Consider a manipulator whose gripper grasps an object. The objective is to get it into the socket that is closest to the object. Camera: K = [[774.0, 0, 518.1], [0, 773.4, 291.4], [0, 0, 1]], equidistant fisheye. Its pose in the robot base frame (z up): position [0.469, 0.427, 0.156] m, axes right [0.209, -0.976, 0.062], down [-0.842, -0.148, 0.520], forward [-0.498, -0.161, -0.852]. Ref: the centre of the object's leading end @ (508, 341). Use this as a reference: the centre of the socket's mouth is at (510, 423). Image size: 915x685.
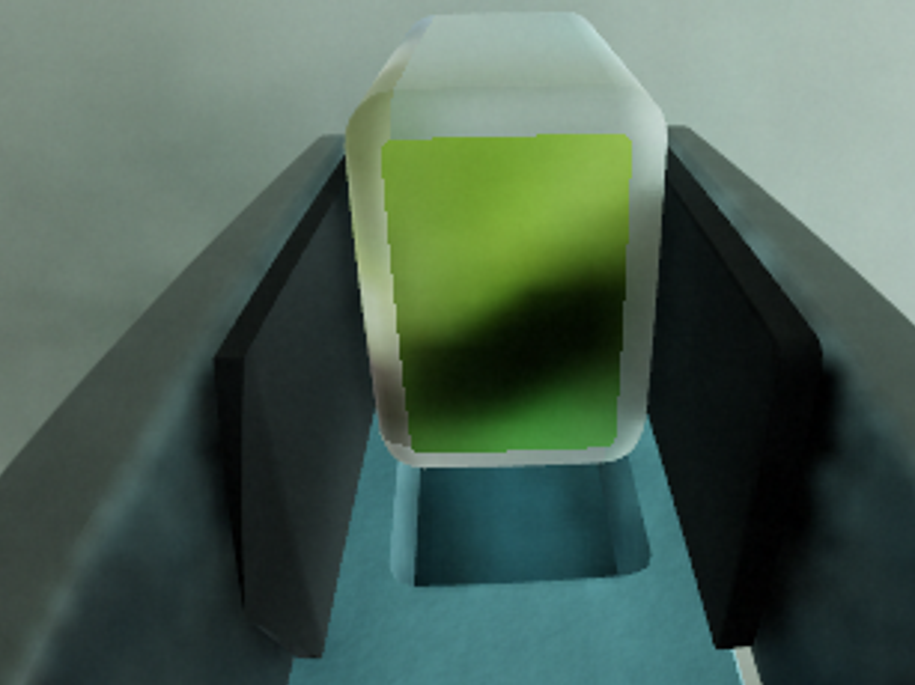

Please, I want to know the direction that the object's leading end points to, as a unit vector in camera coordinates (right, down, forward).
[0.02, 0.88, 0.47]
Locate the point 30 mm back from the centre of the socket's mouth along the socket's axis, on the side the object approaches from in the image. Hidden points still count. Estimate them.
(506, 260)
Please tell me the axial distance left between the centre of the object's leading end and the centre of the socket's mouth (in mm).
17.6
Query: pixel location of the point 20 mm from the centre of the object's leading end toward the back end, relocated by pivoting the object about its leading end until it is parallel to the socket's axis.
(506, 217)
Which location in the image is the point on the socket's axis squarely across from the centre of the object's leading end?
(508, 333)
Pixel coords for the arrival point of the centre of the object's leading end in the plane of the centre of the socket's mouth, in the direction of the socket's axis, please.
(510, 431)
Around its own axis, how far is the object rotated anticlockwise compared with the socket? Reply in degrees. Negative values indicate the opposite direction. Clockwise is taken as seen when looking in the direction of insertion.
-1
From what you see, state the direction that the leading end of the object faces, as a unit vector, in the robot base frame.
[-0.97, -0.22, 0.06]
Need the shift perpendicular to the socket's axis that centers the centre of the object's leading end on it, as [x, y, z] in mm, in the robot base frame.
[0.0, 0.0, -1.9]
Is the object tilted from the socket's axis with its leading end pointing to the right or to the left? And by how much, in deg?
0°
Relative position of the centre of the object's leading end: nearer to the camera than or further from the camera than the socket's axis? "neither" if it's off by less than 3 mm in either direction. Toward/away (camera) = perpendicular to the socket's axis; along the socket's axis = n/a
neither
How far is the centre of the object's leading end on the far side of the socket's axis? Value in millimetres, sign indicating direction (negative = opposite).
-1.9
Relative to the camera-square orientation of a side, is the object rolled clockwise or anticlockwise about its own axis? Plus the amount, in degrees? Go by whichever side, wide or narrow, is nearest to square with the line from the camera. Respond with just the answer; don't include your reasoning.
0°
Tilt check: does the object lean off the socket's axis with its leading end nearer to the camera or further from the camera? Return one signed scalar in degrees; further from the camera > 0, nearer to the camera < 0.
-3
